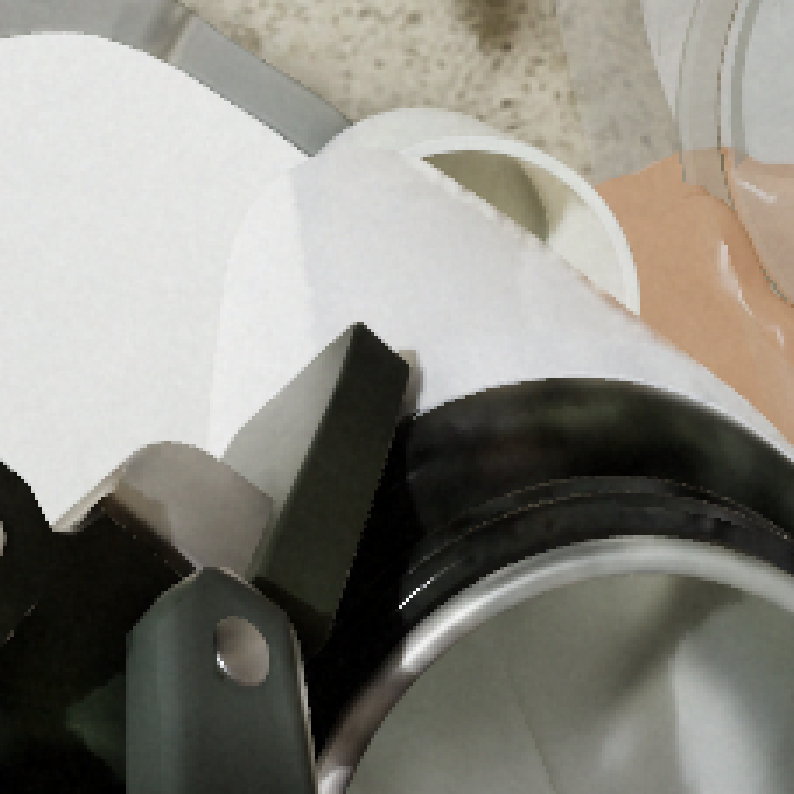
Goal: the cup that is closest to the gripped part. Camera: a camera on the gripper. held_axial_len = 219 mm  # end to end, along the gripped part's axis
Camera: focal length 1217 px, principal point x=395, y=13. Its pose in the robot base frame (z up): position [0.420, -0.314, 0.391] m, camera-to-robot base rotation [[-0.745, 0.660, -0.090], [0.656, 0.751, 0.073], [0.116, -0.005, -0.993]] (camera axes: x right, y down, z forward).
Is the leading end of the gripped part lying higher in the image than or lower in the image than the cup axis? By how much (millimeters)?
Higher, 9.8 mm
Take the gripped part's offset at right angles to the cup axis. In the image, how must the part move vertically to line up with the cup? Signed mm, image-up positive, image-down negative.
-9.8 mm
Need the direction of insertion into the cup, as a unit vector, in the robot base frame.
[0.00, 0.00, -1.00]
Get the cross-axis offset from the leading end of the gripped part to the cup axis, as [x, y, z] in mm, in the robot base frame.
[-15.0, 26.3, 0.0]
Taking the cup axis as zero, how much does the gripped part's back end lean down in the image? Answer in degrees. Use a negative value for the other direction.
0
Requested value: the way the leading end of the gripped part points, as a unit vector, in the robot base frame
[0.00, -0.01, -1.00]
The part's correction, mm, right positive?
28.6 mm
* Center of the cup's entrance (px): x=469, y=313
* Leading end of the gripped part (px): x=362, y=281
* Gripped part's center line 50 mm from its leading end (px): x=385, y=332
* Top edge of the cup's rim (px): x=469, y=149
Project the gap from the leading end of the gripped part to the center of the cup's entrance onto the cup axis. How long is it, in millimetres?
Unclear from this far: about 0 to 19 mm. A closer look would settle it.
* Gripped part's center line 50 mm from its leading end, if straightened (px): x=382, y=330
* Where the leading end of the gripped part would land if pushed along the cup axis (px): x=360, y=278
